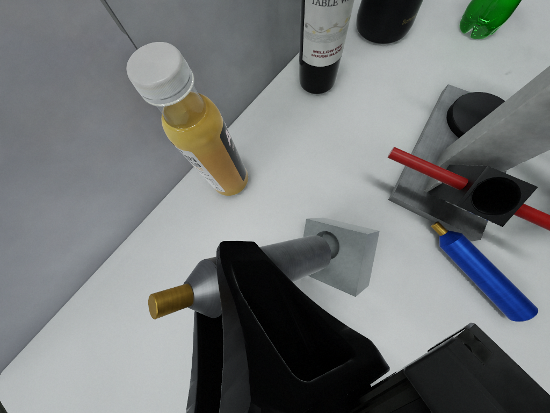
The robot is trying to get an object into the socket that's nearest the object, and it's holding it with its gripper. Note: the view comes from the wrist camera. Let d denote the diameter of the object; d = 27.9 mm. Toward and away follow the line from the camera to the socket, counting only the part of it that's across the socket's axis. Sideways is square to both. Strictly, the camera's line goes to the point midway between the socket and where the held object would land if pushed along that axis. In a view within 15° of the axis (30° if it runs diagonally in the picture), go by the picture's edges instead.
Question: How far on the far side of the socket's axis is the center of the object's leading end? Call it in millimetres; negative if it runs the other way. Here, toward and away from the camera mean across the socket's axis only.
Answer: -14
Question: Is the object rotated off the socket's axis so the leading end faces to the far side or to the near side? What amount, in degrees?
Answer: 3 degrees to the near side
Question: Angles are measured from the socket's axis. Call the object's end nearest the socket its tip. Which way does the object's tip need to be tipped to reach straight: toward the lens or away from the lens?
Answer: Away from the lens, by 3°.
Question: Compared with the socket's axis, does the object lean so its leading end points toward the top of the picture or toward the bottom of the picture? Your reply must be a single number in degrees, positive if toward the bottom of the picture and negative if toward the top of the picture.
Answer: -1
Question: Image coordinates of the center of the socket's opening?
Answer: (325, 245)
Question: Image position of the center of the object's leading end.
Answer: (316, 251)
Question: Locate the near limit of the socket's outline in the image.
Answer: (338, 241)
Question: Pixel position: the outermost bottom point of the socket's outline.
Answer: (330, 259)
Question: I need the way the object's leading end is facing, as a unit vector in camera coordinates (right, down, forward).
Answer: [0.68, -0.03, 0.74]
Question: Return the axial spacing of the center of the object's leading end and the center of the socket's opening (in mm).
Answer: 43
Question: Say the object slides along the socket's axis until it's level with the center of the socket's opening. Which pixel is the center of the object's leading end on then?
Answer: (338, 245)
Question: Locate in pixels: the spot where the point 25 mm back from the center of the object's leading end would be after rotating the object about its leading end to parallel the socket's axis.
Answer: (299, 257)
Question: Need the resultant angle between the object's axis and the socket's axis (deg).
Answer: 3
